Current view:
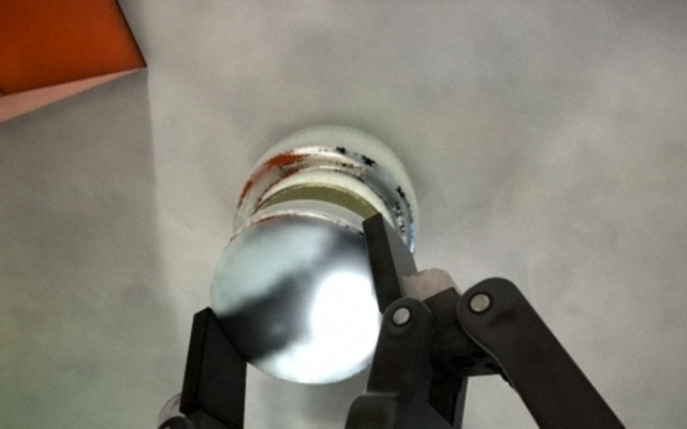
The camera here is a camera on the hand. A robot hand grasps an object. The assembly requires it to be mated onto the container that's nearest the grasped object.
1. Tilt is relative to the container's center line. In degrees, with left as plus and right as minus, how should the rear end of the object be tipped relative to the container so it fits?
-1.7°
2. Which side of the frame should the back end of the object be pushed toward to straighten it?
Right
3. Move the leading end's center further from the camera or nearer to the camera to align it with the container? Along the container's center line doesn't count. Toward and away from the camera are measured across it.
Nearer
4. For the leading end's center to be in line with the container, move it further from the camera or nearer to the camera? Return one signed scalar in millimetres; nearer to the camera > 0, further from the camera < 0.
2.4
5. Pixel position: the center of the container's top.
[317, 257]
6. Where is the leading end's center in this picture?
[310, 286]
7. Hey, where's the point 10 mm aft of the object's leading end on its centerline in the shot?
[305, 300]
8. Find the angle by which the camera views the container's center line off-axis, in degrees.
25.3°
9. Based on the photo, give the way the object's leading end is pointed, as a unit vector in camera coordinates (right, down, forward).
[0.10, -0.33, 0.94]
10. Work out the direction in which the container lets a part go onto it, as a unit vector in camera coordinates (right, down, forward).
[0.07, -0.34, 0.94]
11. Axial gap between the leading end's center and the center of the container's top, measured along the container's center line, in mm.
18.9 mm
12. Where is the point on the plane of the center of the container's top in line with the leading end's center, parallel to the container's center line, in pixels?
[316, 263]
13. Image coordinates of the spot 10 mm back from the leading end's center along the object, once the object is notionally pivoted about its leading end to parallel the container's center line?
[306, 300]
